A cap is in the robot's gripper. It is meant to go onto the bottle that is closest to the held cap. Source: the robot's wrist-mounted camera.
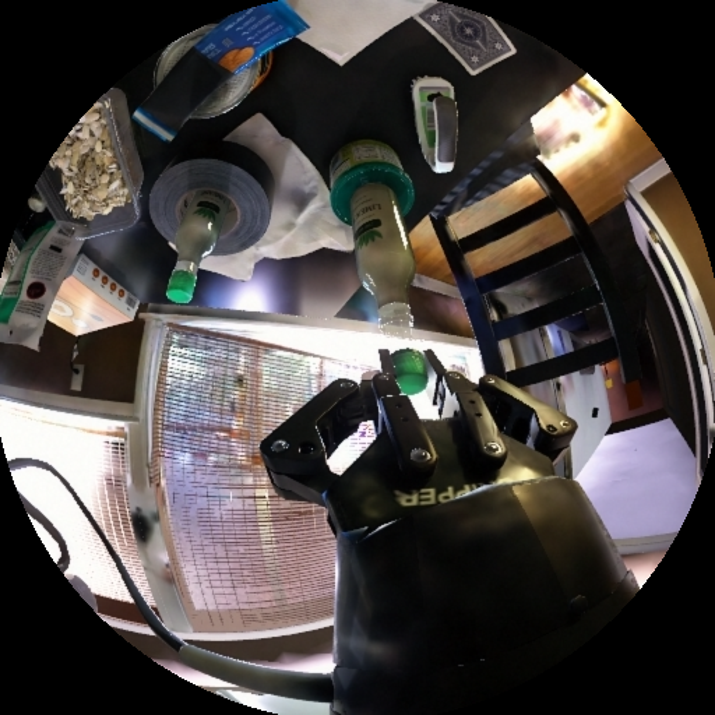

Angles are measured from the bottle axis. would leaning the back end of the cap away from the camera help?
yes

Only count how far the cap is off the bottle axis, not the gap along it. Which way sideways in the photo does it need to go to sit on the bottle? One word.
left

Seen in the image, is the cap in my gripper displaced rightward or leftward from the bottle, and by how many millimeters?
Rightward, 2.8 mm

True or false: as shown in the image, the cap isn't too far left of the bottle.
True
